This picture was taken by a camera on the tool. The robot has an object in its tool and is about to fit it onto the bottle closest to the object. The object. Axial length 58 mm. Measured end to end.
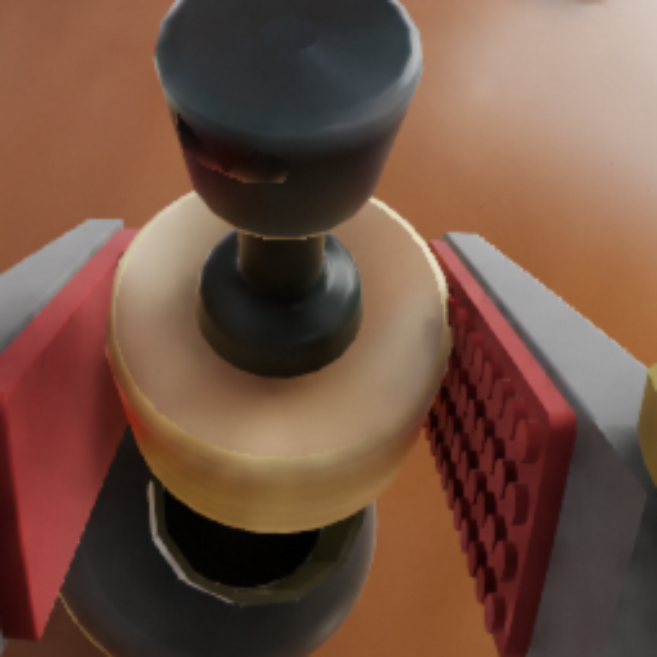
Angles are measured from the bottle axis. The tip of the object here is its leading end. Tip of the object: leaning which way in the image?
Right

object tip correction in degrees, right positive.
-10

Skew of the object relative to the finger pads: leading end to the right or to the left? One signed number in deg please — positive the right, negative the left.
0

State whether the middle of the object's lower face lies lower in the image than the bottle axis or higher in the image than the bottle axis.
Higher

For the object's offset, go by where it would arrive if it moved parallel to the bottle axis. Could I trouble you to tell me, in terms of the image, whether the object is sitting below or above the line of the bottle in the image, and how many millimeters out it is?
Above, 11.6 mm

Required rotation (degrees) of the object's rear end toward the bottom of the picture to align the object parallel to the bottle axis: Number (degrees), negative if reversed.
14

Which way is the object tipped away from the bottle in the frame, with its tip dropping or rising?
dropping

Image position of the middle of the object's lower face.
[276, 395]

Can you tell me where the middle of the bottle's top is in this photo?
[260, 497]

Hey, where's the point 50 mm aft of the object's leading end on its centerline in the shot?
[286, 111]

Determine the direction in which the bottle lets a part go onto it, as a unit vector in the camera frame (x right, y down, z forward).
[-0.22, 0.21, 0.95]

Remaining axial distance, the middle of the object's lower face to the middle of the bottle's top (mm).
Unclear from nearly end-on: roughly 15 to 28 mm. A side view would help.

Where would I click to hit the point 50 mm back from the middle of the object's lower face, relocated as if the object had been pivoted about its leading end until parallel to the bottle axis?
[406, 253]

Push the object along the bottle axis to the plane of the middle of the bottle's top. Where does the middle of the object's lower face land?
[254, 418]
